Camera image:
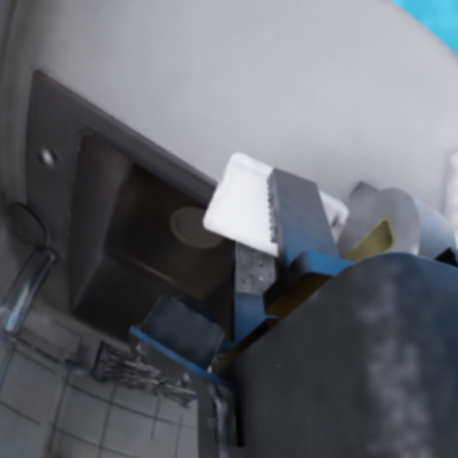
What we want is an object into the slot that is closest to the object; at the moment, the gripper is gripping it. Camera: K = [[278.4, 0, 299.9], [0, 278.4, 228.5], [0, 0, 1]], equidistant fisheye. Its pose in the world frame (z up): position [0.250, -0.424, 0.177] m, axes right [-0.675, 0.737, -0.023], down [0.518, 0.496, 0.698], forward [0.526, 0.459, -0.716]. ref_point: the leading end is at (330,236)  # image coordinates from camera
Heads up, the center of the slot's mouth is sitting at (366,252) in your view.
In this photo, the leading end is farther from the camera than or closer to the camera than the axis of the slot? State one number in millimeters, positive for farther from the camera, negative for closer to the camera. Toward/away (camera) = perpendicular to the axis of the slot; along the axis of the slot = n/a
2

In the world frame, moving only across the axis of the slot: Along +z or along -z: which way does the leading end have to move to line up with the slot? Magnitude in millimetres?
2 mm +z

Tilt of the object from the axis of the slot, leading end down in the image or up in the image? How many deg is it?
1 degree down

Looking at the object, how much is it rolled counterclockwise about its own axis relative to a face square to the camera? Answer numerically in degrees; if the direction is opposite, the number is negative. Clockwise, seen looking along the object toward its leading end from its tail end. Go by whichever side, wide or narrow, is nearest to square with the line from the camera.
-15

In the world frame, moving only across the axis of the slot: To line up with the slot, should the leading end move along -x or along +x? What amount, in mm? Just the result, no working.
1 mm -x

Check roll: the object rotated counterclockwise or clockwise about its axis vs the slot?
Counterclockwise

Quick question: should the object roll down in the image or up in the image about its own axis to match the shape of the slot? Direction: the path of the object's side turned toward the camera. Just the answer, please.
Down

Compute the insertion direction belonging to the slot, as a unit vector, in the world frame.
[-0.24, 0.97, 0.00]

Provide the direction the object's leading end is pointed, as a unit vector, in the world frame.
[-0.22, 0.97, 0.01]

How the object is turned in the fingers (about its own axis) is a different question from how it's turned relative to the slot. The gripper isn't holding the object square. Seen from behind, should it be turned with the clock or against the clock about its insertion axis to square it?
It should be turned with the clock.

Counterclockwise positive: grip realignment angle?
-25°

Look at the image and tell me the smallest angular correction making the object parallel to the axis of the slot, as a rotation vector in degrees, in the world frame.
[-1, 0, 1]

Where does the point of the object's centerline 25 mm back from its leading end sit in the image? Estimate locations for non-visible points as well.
(292,220)

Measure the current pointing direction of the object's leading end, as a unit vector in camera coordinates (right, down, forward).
[0.87, 0.38, 0.32]

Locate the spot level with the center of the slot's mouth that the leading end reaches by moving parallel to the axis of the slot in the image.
(364,251)

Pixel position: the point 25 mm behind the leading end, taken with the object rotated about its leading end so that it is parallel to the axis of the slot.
(291,220)
